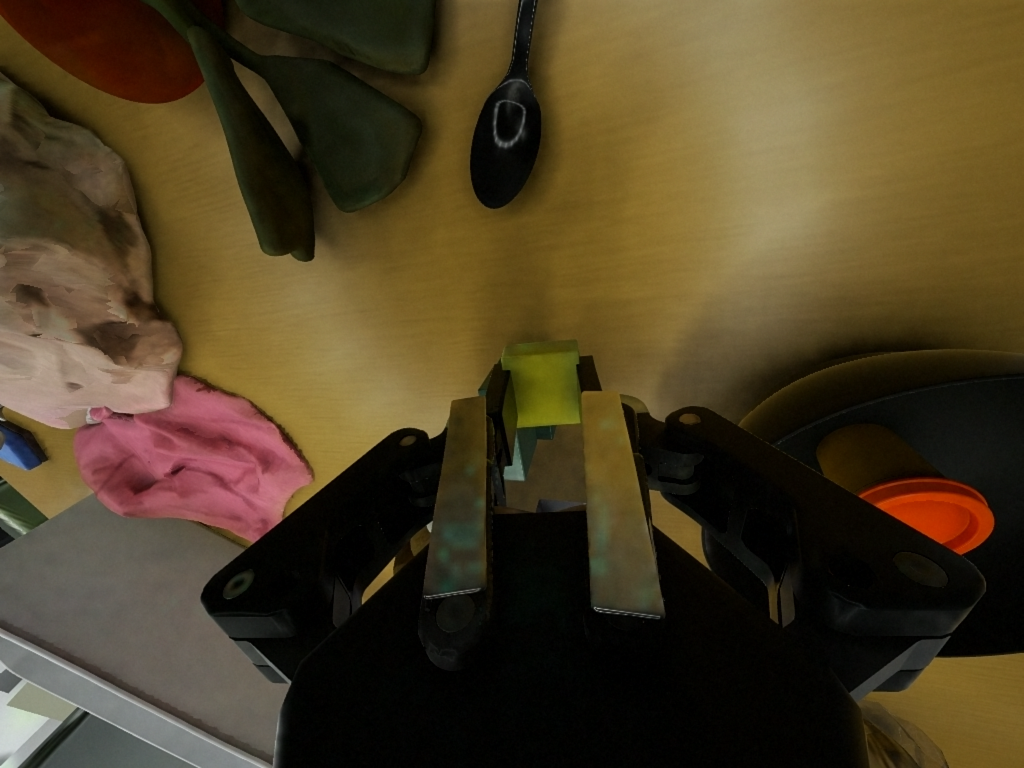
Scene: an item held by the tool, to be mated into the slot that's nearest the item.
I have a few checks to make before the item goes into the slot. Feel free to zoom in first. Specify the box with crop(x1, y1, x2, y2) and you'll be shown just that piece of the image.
crop(400, 300, 700, 600)
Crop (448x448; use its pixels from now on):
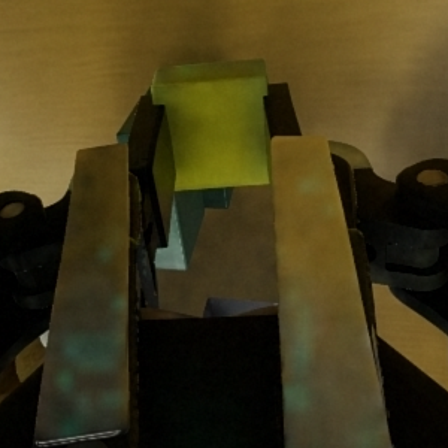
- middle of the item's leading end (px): [220, 177]
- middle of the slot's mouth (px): [250, 318]
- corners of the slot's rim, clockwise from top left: [208, 296], [301, 305], [297, 343], [198, 331]
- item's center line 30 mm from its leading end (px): [209, 80]
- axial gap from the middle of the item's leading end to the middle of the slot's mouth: 61 mm
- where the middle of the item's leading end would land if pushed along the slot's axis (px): [241, 326]

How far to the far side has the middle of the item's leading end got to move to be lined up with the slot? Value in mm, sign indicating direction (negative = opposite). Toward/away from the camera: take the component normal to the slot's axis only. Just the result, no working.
3

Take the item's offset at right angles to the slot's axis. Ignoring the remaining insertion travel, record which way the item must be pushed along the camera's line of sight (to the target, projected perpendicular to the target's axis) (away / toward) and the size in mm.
Away, 3 mm

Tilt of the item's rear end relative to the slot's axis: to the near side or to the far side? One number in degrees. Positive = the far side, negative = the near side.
1

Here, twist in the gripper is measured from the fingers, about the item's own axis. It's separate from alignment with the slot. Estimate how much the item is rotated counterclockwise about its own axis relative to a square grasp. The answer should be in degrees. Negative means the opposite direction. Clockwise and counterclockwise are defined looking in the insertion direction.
-1

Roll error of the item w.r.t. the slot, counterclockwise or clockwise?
counterclockwise

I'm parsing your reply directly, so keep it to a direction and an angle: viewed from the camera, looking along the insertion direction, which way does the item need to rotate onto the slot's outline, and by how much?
clockwise 11°
